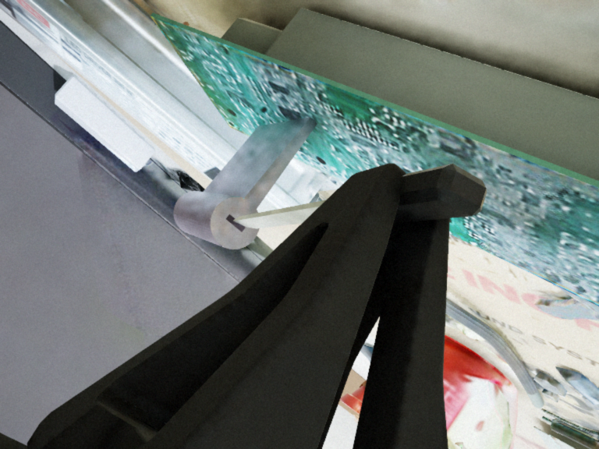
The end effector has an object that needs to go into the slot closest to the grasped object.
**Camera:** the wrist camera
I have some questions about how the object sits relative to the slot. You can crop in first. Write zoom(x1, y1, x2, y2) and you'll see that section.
zoom(210, 180, 310, 280)
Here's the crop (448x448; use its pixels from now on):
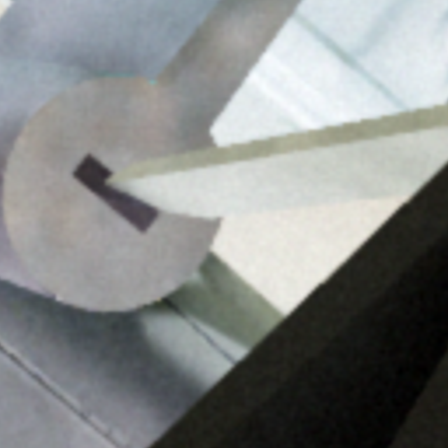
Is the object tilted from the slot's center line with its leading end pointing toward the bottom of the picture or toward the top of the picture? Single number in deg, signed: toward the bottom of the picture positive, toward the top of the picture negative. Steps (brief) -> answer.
Leading end at (137, 196)
50 mm back along its center line: (417, 153)
If it were straight, that would be at (443, 273)
The difference has a component of 109.8 px toward the top of the picture
At about 17.96 px/mm, that's 109.8 / 17.96 = 6.1 mm
Its back end leans asin(6.1 / 50) = 7° that way, so its leading end points toward the bottom of the picture
=> +7
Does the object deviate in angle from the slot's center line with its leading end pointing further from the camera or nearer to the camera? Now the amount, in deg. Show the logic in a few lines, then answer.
If it were straight, the object would be seen about 21° from end-on
It's seen about 18° from end-on
Its back end leans 21 - 18 = 3° nearer to the camera, so its leading end points further from the camera
=> Further, 3°
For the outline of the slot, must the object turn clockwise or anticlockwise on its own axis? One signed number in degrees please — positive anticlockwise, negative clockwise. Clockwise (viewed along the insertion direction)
-14
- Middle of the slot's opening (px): (116, 193)
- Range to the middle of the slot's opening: 19.6 cm
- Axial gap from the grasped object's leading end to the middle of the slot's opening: 3.2 mm
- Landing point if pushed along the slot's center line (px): (122, 192)
